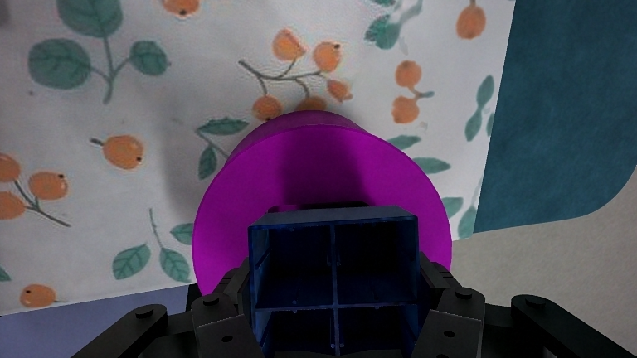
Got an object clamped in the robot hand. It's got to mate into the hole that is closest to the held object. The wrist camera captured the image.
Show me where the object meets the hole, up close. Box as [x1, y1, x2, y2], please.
[230, 148, 440, 358]
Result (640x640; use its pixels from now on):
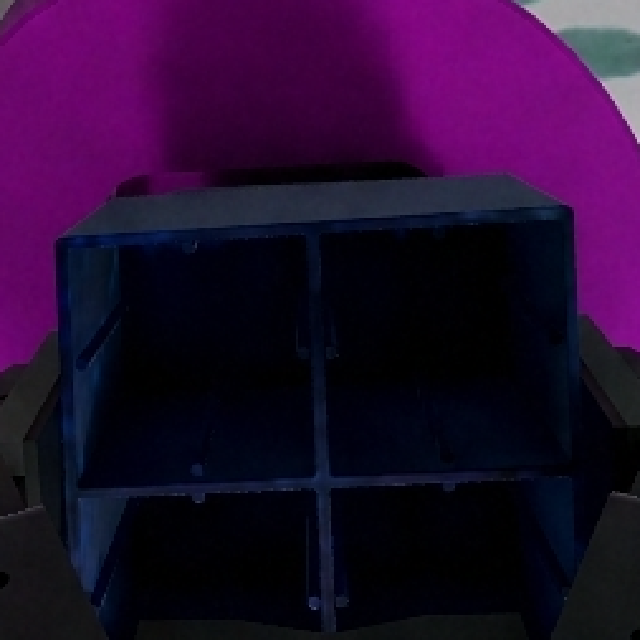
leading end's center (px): [315, 351]
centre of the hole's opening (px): [277, 330]
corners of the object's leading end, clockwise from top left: [138, 190], [476, 175], [491, 511], [156, 523]
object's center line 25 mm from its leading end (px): [317, 399]
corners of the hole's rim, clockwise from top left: [97, 177], [438, 157], [450, 476], [126, 491]
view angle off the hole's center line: 23 degrees
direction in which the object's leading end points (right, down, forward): [0.03, -0.03, 1.00]
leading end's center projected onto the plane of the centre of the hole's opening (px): [314, 332]
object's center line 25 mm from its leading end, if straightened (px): [318, 422]

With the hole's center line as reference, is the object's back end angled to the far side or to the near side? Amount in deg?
8 degrees to the near side

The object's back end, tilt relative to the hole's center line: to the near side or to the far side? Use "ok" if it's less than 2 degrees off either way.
near side

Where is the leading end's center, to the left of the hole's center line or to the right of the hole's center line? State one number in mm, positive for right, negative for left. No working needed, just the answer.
7

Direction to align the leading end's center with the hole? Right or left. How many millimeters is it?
7 mm left

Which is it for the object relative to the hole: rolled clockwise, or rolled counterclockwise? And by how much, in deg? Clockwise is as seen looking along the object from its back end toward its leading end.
1 degree clockwise
